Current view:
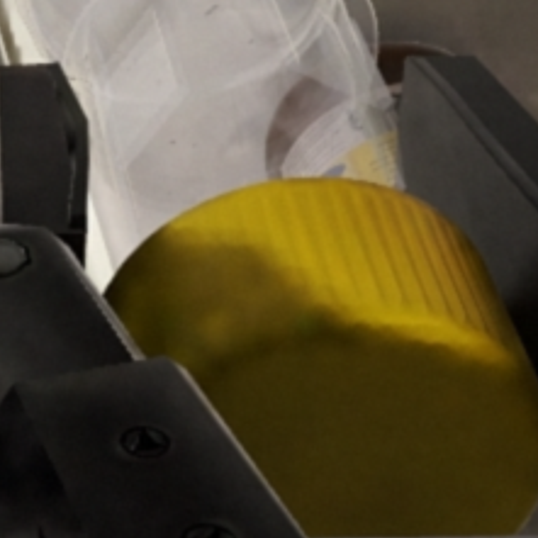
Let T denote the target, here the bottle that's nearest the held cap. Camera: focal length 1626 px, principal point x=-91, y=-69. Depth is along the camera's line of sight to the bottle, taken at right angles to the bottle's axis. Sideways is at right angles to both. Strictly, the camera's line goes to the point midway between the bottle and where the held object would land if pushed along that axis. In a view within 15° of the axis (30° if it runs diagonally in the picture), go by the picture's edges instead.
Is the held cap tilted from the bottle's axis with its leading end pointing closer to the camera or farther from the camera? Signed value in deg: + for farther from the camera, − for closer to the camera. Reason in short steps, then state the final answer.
If it were straight, the held cap would be seen about 49° from end-on
It's seen about 45° from end-on
Its tail end leans 49 - 45 = 4° closer to the camera, so its leading end points farther from the camera
=> 4
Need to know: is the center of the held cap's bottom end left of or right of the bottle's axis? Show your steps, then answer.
Leading end at x=290, y=334, bottle at x=259, y=179
Gap along the axis ≈ 19.5 mm
Pushed straight on, it lands at x=240, y=182
Its miss has a component of 19.0 px left
Scale that way ≈ 10.49 px/mm
Offset = 19.0 / 10.49 = 1.8 mm
=> left
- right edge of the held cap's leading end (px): x=490, y=279
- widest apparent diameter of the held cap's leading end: 407 px
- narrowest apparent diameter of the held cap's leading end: 298 px
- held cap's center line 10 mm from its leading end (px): x=316, y=420
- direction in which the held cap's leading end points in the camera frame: [-0.01, -0.48, 0.87]
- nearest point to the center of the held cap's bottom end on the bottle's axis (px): x=311, y=330
